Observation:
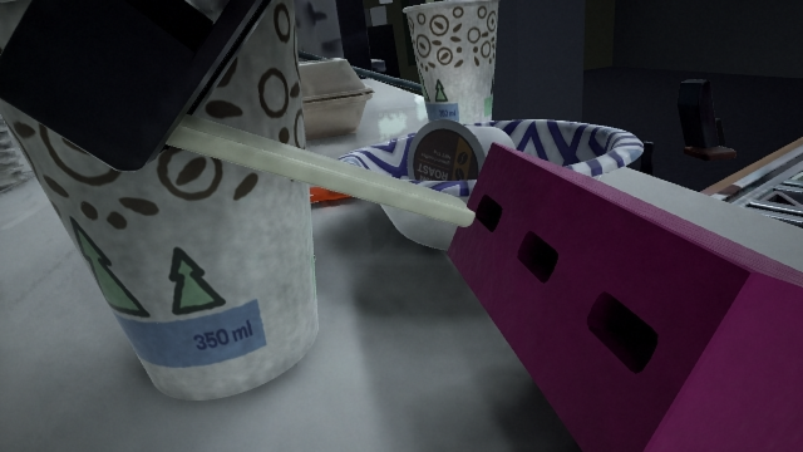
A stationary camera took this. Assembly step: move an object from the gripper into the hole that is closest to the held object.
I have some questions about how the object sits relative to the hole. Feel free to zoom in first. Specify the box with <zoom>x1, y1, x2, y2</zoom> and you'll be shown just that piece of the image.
<zoom>270, 60, 620, 410</zoom>
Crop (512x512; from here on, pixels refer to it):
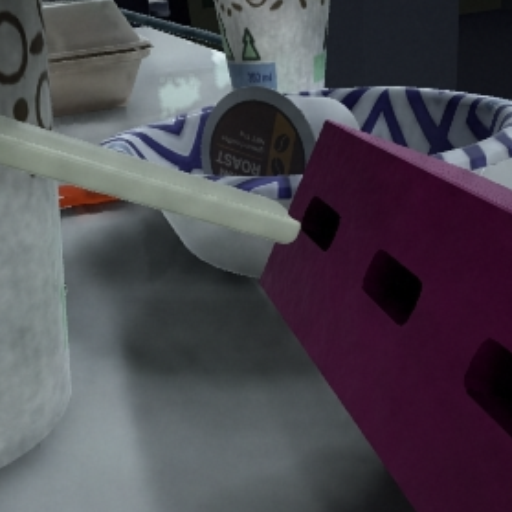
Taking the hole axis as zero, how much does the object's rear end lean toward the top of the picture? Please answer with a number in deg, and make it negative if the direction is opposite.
-1
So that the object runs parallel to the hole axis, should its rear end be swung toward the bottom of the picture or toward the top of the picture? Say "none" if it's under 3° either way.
none
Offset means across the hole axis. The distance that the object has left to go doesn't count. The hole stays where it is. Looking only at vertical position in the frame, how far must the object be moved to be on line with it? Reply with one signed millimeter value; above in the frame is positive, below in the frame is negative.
-4.1 mm
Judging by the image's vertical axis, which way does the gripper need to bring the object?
Down
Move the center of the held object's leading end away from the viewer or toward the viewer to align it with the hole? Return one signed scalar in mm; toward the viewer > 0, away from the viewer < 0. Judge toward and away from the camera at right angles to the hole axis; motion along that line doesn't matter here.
0.7
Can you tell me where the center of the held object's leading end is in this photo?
(290, 224)
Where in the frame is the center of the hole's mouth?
(390, 285)
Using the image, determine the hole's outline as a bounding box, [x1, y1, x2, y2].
[359, 245, 426, 330]
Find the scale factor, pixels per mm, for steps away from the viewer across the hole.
3.9
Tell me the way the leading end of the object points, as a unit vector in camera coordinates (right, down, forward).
[0.93, 0.26, 0.28]
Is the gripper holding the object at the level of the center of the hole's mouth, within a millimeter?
No
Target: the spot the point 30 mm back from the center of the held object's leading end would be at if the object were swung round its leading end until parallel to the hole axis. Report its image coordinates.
(76, 158)
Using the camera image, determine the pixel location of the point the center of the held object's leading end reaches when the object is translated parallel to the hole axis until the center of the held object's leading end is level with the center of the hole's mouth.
(396, 257)
